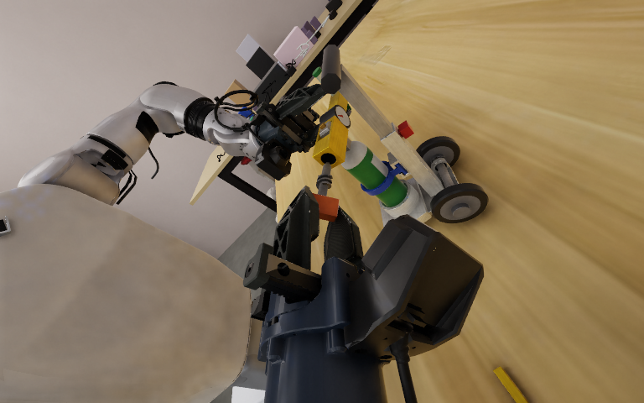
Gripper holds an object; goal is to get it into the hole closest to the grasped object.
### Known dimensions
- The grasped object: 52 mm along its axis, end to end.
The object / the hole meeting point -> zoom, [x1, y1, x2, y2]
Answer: [270, 130, 370, 230]
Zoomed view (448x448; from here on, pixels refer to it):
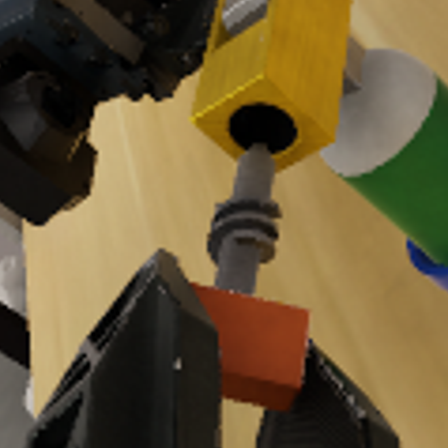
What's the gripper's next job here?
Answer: It's lined up and straight, so guide it straight in.
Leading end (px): (260, 147)
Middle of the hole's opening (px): (261, 130)
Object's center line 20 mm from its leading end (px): (244, 230)
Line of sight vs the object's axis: 46.6 degrees
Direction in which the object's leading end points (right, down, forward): [0.15, -0.81, 0.57]
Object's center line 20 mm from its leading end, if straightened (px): (246, 229)
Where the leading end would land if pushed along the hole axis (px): (261, 138)
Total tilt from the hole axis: 1.2 degrees
